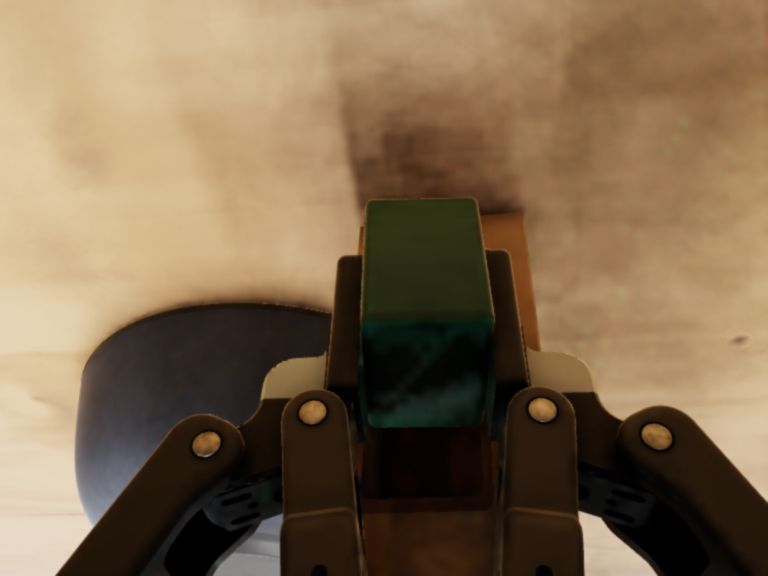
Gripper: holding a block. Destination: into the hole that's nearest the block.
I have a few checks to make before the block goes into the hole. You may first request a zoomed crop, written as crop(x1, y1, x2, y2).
crop(200, 200, 560, 560)
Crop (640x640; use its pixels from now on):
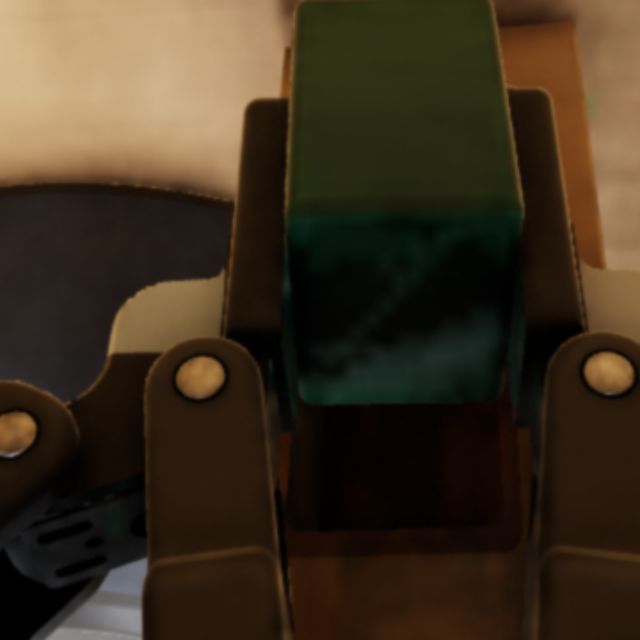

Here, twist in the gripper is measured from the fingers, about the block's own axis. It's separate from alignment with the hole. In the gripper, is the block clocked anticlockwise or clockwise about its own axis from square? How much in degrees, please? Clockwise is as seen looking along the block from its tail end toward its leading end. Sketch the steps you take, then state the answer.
Across its leading end, its midline runs from [303, 290] to [489, 287]
Square in the fingers, that would run from [303, 289] to [489, 289]
So it's rolled about 1° anticlockwise
Answer: 1 degree anticlockwise

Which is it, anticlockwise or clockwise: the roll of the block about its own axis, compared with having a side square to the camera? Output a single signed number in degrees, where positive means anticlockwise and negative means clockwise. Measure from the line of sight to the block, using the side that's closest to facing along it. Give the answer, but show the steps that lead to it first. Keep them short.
Across its leading end, its midline runs from [303, 290] to [489, 287]
Square to the camera, that would run from [303, 287] to [489, 291]
So it's rolled about 2° anticlockwise
Answer: 2

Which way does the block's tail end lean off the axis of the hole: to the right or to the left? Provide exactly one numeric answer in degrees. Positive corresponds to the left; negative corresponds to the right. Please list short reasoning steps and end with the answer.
Leading end at [396, 289]
30 mm back along its center line: [398, 129]
If it were straight, that would be at [364, 143]
The difference has a component of 36.2 px to the right
At about 8.36 px/mm, that's 36.2 / 8.36 = 4.3 mm
Its tail end leans asin(4.3 / 30) = 8° that way, so its leading end points to the left
Answer: -8

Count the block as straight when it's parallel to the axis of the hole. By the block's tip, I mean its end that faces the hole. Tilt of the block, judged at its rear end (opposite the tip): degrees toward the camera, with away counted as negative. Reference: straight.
-3°

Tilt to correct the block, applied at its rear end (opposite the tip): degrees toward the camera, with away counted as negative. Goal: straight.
3°

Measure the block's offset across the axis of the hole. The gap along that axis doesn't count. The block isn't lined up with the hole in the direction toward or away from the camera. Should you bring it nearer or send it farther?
Nearer

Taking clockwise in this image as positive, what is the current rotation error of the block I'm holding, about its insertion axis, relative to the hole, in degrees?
-3°

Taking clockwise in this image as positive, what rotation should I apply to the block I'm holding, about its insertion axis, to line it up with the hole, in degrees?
+3°

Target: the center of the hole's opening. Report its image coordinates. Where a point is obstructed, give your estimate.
[394, 386]

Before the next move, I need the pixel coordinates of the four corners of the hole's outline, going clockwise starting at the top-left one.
[303, 270], [490, 259], [504, 525], [284, 532]

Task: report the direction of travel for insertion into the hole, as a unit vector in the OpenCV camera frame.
[0.17, 0.66, 0.73]

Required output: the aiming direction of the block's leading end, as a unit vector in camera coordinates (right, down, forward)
[0.03, 0.72, 0.70]

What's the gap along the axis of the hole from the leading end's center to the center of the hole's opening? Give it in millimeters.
5.5 mm

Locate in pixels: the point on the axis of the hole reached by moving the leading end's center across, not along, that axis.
[389, 364]

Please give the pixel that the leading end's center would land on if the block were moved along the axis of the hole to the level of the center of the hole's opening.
[401, 312]
